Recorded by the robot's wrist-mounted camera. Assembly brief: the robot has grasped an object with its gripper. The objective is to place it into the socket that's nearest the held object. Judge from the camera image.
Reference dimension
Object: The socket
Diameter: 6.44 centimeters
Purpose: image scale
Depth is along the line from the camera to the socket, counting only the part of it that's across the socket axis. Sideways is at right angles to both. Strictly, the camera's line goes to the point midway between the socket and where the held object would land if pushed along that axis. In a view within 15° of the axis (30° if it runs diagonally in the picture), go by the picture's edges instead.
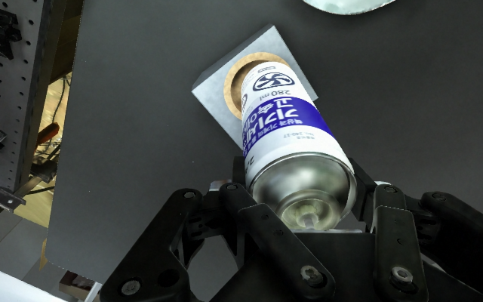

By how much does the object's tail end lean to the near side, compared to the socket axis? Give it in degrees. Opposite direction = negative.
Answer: -1
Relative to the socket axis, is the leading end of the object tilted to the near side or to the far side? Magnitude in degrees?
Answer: 1° to the near side
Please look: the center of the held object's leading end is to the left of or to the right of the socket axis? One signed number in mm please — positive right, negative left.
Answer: +9.3
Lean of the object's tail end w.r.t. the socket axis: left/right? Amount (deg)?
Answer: 5° left
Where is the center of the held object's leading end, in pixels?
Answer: (269, 89)
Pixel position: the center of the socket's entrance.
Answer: (260, 90)
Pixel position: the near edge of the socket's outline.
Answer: (245, 64)
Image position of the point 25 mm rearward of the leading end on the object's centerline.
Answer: (272, 98)
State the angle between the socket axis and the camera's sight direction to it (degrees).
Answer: 18
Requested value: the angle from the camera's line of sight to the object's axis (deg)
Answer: 21
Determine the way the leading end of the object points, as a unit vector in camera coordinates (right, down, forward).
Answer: [-0.01, -0.54, 0.84]
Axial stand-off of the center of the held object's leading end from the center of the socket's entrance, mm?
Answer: Can't tell exactly at this size: roughly 0 to 14 mm. A closer look would help.
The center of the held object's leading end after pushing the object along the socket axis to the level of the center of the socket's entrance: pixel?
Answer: (268, 87)
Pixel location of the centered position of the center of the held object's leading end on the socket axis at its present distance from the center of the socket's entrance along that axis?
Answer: (261, 93)
